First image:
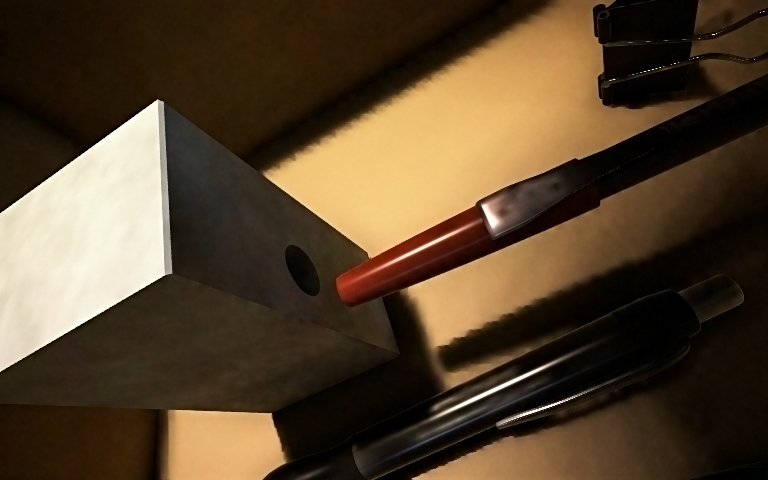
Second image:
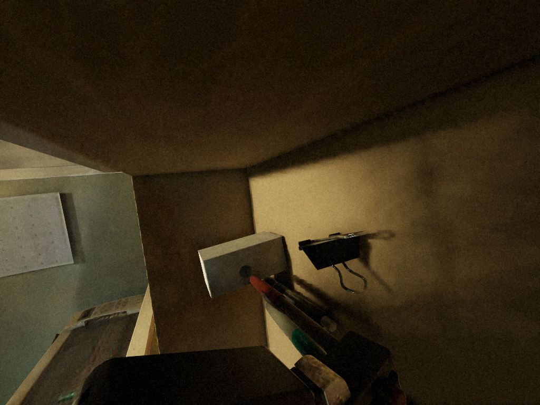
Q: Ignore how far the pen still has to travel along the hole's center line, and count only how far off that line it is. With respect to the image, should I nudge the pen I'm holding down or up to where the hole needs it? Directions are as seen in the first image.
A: up
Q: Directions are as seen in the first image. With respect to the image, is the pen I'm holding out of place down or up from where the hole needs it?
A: down
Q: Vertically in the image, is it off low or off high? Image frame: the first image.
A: Low
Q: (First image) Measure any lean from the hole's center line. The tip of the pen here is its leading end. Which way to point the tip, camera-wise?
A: Away from the camera.
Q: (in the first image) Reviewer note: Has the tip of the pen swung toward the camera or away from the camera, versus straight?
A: The tip has swung 2° toward the camera.
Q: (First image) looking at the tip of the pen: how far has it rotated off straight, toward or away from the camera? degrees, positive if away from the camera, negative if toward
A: -2°
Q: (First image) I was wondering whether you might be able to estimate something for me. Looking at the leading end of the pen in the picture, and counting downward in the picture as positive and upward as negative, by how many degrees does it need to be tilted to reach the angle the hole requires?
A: +2°
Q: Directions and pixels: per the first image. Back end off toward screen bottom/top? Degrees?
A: Toward screen bottom, 2°
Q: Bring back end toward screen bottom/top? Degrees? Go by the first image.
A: Toward screen top, 2°
